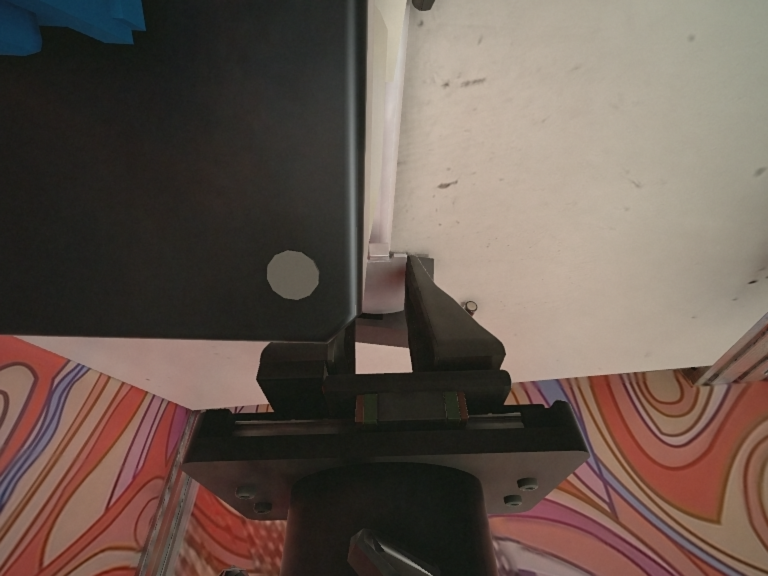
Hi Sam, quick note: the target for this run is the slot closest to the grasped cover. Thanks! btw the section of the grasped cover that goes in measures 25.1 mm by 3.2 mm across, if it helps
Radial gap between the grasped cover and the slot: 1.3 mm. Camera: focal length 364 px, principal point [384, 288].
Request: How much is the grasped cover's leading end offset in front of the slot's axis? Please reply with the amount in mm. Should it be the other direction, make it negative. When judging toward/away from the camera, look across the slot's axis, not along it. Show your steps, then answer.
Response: Leading end at [382, 311], slot at [360, 313]
Gap along the axis ≈ 1.3 mm
Pushed straight in, it lands at [382, 312]
Its miss has a component of 2.4 px away from the viewer
Scale that way ≈ 1.42 px/mm
Offset = 2.4 / 1.42 = 1.7 mm
So: -1.7
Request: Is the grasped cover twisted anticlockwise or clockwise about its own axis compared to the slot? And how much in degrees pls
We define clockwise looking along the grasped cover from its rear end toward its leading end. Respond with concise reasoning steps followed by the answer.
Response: Across its leading end, its midline runs from [367, 312] to [397, 310]
Matched to the slot, that would run from [367, 310] to [397, 312]
So it's rolled about 8° anticlockwise
So: Anticlockwise, 8 degrees
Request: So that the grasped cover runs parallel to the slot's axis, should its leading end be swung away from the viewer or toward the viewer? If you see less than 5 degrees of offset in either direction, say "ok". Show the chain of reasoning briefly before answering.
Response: If it were straight, the grasped cover would be seen about 31° from end-on
It's seen about 24° from end-on
Its rear end leans 31 - 24 = 7° toward the viewer, so its leading end points away from the viewer
So: Toward
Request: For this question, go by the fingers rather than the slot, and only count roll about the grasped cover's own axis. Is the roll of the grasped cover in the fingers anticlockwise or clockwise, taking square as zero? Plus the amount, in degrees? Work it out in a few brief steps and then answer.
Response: Across its leading end, its midline runs from [367, 312] to [397, 310]
Square in the fingers, that would run from [367, 312] to [397, 311]
So it's rolled about 1° anticlockwise
So: Anticlockwise, 1 degree
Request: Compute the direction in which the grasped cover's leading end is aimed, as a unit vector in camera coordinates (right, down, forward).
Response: [0.02, 0.47, 0.88]
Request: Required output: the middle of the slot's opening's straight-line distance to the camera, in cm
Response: 22.0 cm
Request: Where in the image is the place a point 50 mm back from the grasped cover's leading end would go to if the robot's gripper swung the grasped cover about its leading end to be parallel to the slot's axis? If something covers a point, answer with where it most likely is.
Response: [388, 259]
